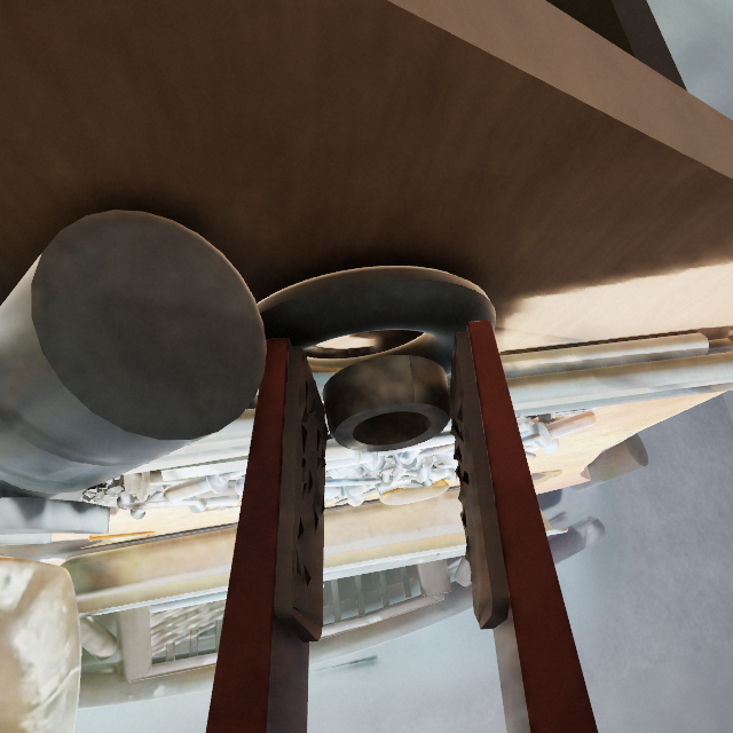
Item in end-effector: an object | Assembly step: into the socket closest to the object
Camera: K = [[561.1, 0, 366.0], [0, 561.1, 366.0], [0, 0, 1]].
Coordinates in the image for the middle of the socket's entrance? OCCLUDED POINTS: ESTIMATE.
[365, 368]
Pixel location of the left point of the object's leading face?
[322, 398]
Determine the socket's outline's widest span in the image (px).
174 px
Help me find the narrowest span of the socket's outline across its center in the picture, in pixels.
58 px
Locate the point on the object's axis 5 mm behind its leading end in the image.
[388, 412]
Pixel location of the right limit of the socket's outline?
[451, 353]
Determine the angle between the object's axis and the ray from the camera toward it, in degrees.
62 deg
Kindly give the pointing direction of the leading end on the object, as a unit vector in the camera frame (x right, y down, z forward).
[-0.13, -0.86, 0.50]
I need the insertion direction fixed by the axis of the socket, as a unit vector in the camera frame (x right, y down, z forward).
[-0.16, -0.93, 0.33]
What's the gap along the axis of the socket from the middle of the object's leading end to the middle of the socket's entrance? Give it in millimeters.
5 mm
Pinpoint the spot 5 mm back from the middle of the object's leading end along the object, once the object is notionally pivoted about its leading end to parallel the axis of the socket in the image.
[389, 414]
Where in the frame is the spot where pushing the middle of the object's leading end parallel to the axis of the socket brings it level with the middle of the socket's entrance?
[379, 362]
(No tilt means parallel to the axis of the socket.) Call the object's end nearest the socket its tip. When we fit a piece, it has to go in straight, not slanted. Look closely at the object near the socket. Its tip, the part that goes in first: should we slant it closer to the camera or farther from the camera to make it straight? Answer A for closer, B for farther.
A
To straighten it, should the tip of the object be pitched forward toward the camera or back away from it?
The tip should be pitched forward toward the camera.
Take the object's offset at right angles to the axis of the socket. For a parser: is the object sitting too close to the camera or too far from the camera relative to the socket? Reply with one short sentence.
It is too close to the camera.
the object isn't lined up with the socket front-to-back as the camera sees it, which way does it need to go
back, away from the camera
